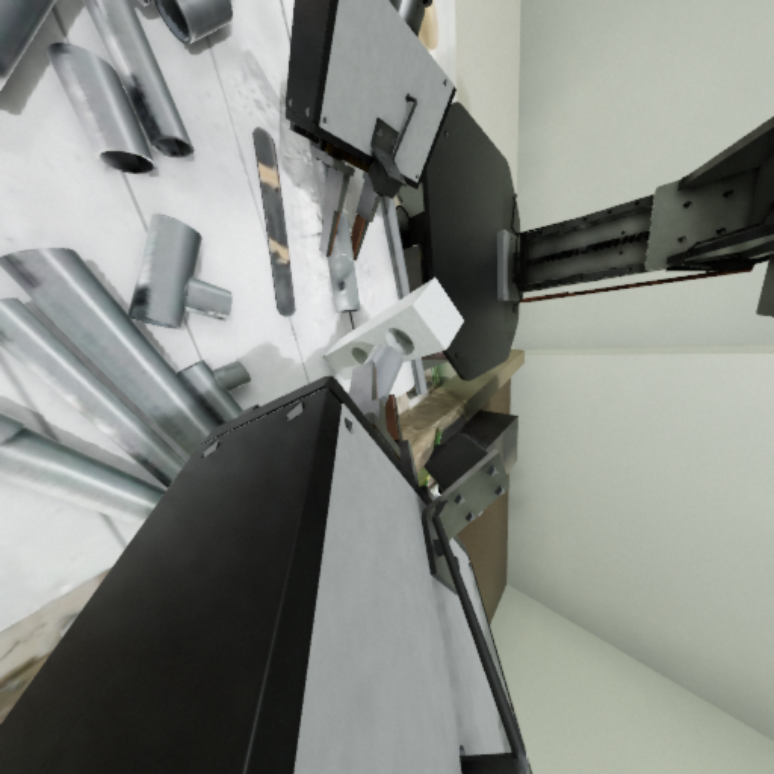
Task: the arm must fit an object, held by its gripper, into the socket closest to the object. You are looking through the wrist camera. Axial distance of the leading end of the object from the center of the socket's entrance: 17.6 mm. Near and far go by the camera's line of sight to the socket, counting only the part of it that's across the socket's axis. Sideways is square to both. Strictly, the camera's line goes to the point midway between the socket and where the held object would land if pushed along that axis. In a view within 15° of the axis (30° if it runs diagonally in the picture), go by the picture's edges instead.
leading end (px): [387, 357]
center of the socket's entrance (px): [399, 342]
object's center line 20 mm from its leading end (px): [379, 373]
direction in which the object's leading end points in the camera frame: [0.30, -0.71, 0.64]
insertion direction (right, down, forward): [0.51, -0.72, 0.47]
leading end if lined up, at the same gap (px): [389, 355]
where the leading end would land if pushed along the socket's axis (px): [397, 344]
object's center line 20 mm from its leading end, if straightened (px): [374, 374]
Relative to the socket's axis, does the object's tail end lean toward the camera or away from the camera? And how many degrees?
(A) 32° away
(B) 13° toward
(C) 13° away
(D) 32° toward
B
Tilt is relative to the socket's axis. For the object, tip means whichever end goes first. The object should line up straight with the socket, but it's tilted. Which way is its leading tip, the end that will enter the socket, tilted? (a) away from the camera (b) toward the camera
a
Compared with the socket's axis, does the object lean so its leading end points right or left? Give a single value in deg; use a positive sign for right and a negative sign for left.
-8
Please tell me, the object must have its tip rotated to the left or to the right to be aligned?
To the right.
